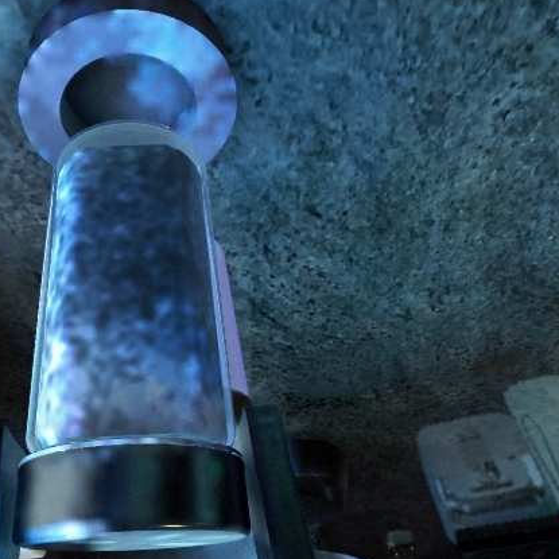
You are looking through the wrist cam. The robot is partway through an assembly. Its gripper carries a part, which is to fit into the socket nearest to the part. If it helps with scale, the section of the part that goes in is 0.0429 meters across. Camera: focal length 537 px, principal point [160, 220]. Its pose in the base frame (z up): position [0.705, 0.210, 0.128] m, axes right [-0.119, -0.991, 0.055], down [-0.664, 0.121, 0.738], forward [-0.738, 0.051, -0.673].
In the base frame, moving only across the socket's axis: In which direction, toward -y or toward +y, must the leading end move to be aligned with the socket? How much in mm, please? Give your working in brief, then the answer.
Move to the right ≈ 0.2 mm, along [-0.14, -0.99, 0.00]
Move away from the viewer ≈ 3.2 mm, along [-0.99, 0.14, 0.00]
y: 0.2 × -0.99 + 3.2 × 0.14 = 0.3 mm
Answer: 0.3 mm +y
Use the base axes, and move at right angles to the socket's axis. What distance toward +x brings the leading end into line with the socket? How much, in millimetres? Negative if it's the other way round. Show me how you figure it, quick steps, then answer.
Move to the right ≈ 0.2 mm, along [-0.14, -0.99, 0.00]
Move away from the viewer ≈ 3.2 mm, along [-0.99, 0.14, 0.00]
x: 0.2 × -0.14 + 3.2 × -0.99 = -3.2 mm
Answer: -3.2
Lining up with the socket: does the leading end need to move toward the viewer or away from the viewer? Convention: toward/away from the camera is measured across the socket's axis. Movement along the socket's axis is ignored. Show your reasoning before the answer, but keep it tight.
Leading end at [130, 168], socket at [129, 115]
Gap along the axis ≈ 29.7 mm
Pushed straight in, it lands at [128, 106]
Its miss has a component of 8.2 px toward the viewer
Scale that way ≈ 2.54 px/mm
Offset = 8.2 / 2.54 = 3.2 mm
Answer: away
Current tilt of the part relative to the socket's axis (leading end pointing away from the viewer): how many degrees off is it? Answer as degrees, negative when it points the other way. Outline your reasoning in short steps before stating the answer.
If it were straight, the part would be seen about 42° from end-on
It's seen about 50° from end-on
Its rear end leans 50 - 42 = 8° away from the viewer, so its leading end points toward the viewer
Answer: -8
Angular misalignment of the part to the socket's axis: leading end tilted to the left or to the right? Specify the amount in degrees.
1° right
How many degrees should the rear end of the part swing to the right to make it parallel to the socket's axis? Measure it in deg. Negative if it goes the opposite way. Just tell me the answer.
1
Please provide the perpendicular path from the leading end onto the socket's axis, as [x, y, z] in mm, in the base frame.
[-3.2, 0.3, 0.0]
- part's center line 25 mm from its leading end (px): [130, 242]
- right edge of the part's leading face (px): [202, 168]
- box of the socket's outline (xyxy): [59, 53, 197, 166]
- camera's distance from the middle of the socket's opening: 17.9 cm
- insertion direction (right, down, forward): [-0.05, -0.74, 0.67]
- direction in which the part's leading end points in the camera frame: [-0.04, -0.82, 0.57]
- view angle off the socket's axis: 36°
